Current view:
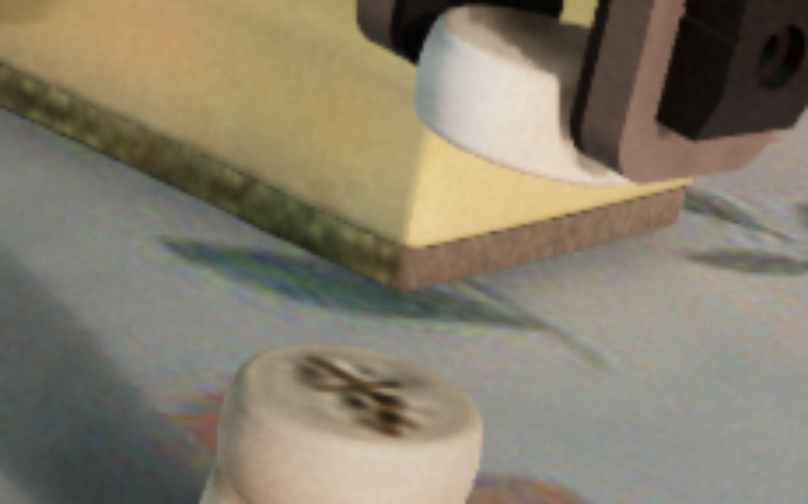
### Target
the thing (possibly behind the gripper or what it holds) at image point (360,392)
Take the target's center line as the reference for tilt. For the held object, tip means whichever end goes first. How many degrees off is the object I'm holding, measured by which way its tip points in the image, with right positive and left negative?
-3°
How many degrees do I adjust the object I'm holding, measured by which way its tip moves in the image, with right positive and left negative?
3°
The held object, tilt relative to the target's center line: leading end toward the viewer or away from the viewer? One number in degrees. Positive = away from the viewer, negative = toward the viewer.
-3
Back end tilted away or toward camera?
away
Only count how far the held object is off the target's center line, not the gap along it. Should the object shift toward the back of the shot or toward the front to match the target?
Toward the front
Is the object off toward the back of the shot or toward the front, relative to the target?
Toward the back
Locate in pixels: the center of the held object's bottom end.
(531, 143)
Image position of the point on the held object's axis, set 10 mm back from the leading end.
(559, 46)
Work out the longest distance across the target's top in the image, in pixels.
251
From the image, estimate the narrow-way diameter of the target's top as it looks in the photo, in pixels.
99
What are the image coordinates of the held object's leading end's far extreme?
(536, 110)
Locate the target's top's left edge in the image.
(235, 365)
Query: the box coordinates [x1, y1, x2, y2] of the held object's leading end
[410, 96, 650, 192]
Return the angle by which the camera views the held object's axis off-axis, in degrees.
74
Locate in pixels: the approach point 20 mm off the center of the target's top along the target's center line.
(402, 200)
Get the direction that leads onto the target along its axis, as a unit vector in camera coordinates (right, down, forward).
[-0.25, 0.91, 0.32]
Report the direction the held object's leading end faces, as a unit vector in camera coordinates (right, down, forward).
[-0.30, 0.92, 0.26]
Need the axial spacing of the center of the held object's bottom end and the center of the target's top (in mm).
24.3
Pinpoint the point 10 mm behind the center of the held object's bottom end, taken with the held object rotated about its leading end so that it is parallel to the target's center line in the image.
(553, 47)
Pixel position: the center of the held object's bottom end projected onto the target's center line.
(412, 157)
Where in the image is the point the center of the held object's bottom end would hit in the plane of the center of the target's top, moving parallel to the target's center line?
(478, 370)
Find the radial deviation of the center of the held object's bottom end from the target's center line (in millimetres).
15.7
